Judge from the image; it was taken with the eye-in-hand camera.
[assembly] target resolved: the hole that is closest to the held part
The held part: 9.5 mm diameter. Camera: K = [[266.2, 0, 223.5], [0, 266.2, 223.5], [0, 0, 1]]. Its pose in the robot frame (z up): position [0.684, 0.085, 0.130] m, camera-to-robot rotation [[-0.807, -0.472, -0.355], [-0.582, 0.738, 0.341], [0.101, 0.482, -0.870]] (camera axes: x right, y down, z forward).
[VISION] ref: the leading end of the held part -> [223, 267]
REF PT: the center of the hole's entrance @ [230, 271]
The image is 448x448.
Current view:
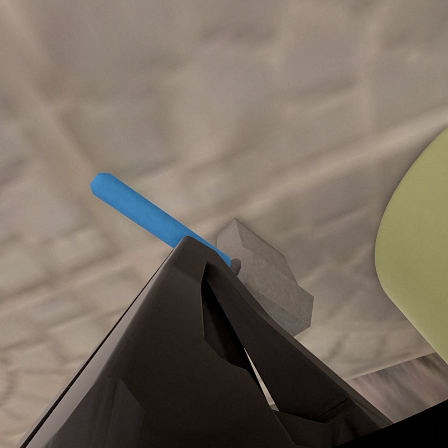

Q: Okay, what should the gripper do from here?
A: Move the held part 8.4 mm farther from the camera. Then push it straight in.

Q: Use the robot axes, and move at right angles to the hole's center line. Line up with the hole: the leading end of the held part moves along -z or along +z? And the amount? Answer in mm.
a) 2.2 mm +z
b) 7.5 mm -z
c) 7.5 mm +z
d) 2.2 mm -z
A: b

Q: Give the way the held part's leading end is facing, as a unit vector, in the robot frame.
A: [-0.99, 0.12, 0.01]

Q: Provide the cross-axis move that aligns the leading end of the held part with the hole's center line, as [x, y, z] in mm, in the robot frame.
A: [0.4, 3.7, -7.5]

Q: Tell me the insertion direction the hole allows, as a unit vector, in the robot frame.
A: [-0.99, 0.11, 0.00]

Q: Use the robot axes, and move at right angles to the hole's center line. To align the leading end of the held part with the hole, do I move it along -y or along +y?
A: +y

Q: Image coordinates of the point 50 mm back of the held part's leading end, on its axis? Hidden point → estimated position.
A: [111, 190]

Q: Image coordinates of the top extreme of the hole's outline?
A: [238, 258]

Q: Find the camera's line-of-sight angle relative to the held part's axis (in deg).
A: 62°

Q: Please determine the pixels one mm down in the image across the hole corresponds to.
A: 2.3

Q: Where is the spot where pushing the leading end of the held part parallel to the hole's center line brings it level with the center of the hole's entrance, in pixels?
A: [238, 277]
